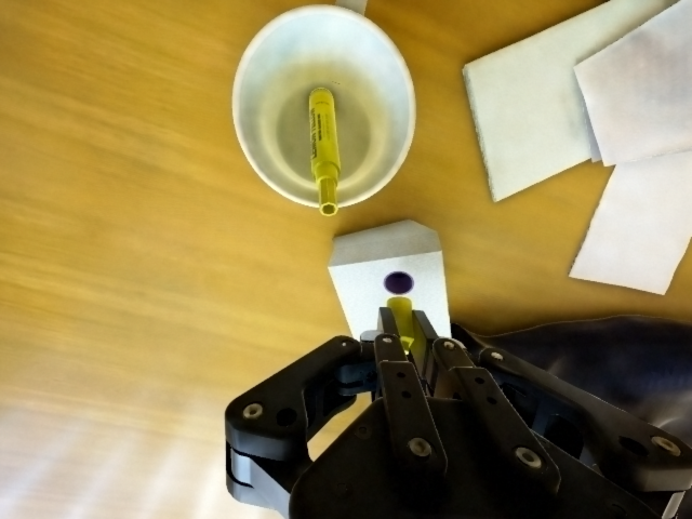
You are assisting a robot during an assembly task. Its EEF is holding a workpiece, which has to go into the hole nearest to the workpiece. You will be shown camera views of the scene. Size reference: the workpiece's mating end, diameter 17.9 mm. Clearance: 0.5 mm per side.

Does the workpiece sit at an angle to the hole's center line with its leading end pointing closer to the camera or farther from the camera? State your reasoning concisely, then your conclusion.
If it were straight, the workpiece would be seen about 42° from end-on
It's seen about 62° from end-on
Its rear end leans 62 - 42 = 20° farther from the camera, so its leading end points closer to the camera
Answer: closer
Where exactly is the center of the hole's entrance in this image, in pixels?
x=398, y=283
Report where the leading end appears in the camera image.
x=398, y=302
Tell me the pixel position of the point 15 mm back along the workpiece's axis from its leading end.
x=399, y=324
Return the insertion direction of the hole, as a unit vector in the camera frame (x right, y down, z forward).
[0.15, -0.54, 0.83]
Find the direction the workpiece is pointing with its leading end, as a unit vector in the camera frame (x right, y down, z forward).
[0.08, -0.80, 0.59]
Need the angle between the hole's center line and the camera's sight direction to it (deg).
38
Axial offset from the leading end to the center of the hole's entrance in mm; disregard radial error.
21.8 mm
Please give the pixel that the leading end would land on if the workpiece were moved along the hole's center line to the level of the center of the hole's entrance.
x=398, y=281
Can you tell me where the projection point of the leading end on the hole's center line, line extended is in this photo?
x=398, y=304
